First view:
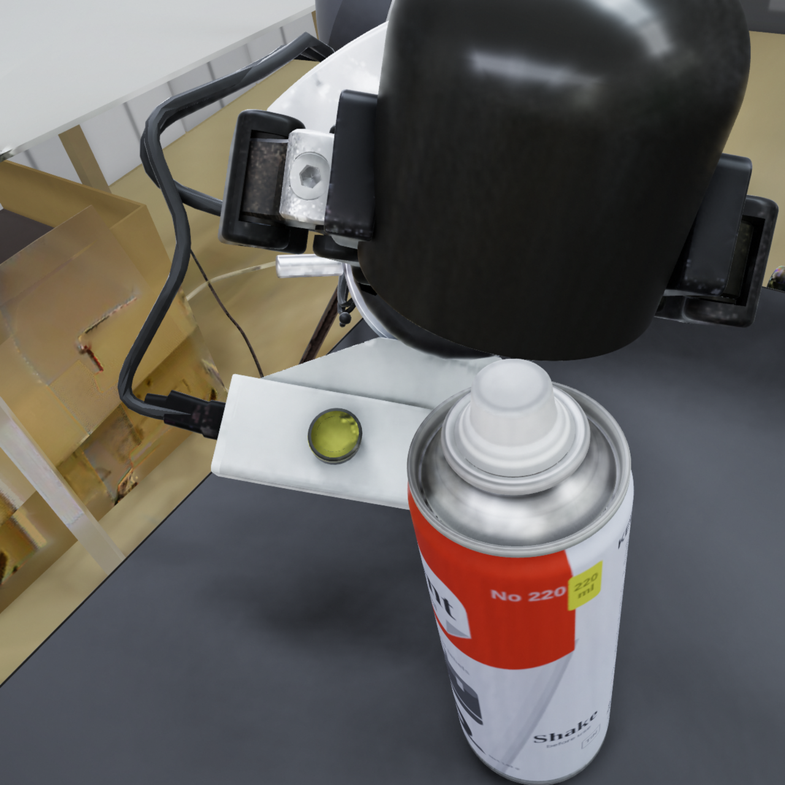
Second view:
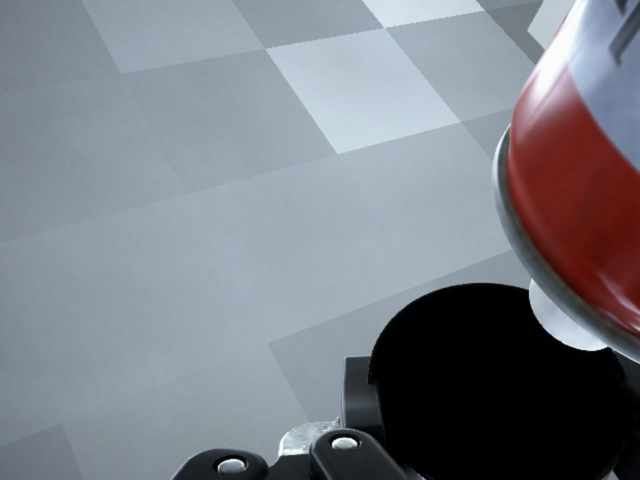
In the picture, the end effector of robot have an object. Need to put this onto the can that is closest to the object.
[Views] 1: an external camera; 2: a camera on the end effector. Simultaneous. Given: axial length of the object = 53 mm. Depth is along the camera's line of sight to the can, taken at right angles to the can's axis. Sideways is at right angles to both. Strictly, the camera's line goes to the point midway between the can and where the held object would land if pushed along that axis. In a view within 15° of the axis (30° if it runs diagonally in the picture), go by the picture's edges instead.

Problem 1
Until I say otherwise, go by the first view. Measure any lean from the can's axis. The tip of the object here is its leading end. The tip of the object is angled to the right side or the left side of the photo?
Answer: It is angled to the left side.

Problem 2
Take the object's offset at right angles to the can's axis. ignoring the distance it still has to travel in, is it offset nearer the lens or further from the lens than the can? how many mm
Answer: nearer the lens, 2 mm

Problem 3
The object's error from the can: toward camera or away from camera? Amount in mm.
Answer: Toward camera, 2 mm.

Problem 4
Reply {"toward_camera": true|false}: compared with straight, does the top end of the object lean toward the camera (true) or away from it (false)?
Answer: {"toward_camera": false}

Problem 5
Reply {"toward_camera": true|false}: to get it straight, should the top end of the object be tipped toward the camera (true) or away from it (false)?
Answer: {"toward_camera": true}

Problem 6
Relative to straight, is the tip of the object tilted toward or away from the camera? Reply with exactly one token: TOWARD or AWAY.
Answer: TOWARD
